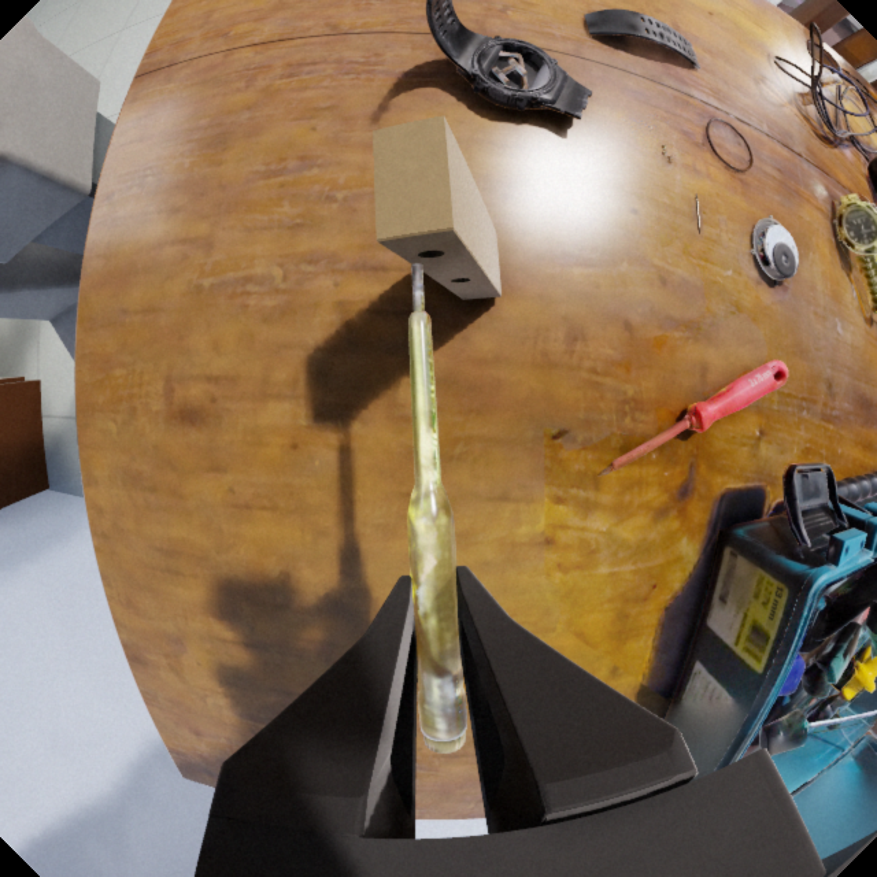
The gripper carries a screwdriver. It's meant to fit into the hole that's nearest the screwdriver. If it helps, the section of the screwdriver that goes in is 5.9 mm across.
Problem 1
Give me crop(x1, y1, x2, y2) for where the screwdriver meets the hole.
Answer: crop(350, 220, 520, 390)
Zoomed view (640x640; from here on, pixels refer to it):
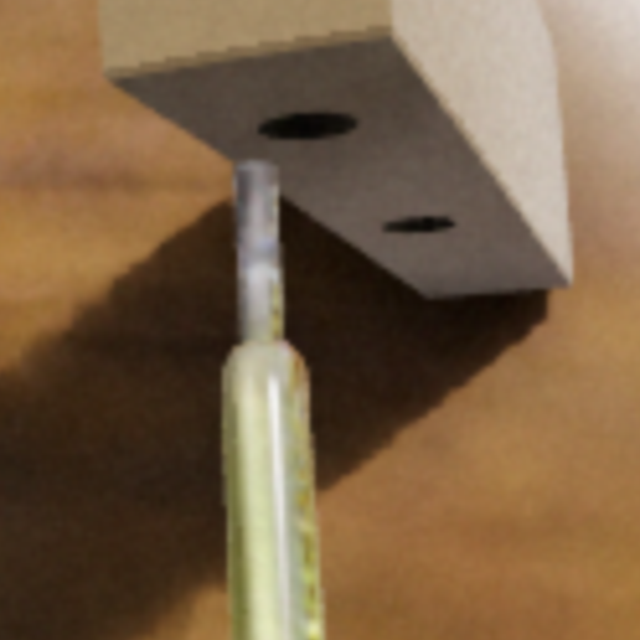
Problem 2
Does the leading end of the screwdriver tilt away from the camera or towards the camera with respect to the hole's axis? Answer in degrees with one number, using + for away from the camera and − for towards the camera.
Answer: +9
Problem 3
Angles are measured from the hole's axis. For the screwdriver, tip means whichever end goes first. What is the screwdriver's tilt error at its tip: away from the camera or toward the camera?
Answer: The tip is off by 9° away from the camera.
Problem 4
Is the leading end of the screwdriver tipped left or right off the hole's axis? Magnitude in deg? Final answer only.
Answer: right, 1°
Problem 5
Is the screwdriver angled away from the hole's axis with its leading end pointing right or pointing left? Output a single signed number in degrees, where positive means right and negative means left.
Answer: +1
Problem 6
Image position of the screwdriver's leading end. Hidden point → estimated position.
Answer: [254, 164]
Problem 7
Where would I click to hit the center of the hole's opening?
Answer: [308, 126]
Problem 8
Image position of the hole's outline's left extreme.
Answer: [257, 129]
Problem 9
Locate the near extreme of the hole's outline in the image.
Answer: [308, 112]
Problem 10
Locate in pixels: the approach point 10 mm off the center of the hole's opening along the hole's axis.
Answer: [317, 262]
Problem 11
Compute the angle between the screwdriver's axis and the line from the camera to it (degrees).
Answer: 67°
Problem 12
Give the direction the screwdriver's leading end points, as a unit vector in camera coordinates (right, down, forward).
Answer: [-0.05, -1.00, -0.03]
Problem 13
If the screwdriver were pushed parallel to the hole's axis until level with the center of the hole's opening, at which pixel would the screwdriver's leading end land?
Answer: [252, 135]
